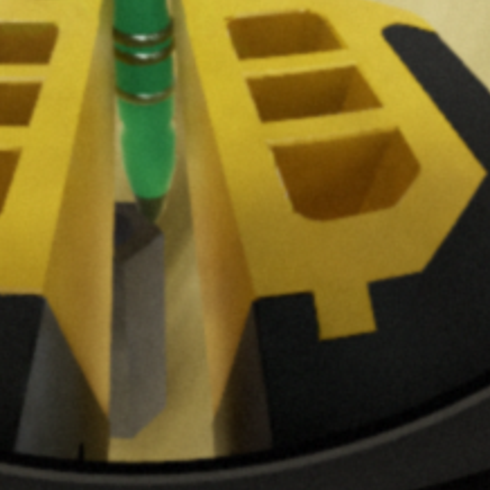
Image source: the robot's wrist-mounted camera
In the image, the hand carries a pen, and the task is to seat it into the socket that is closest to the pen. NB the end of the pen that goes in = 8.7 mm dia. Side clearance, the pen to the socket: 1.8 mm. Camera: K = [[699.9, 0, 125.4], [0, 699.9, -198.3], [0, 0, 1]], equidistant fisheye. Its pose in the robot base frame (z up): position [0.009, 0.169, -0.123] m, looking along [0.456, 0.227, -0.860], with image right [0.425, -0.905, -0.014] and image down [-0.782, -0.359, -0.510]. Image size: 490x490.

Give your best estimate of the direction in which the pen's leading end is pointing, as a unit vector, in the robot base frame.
[-0.64, -0.35, -0.68]
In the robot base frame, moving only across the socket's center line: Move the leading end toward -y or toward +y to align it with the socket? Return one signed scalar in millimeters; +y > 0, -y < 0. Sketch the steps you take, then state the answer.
Move to the right ≈ -9.2 mm, along [0.46, -0.89, -0.02]
Move further from the camera ≈ 2.6 mm, along [0.45, 0.25, -0.85]
y: -9.2 × -0.89 + 2.6 × 0.25 = 8.8 mm
Answer: +8.8
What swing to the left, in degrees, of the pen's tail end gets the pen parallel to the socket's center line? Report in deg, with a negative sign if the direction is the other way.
-2
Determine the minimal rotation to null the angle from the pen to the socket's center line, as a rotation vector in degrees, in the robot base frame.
[-4, 11, -1]
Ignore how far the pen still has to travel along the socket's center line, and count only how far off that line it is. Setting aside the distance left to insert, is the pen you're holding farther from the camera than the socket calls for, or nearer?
Nearer
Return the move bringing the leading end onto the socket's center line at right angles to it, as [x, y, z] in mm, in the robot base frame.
[-3.0, 8.8, -2.1]
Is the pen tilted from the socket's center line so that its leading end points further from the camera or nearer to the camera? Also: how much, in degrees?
further, 11°
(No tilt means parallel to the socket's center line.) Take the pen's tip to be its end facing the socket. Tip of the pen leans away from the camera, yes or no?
Yes
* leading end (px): [152, 221]
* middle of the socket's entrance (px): [99, 229]
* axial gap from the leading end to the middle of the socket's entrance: 3.2 mm
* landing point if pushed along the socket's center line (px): [152, 235]
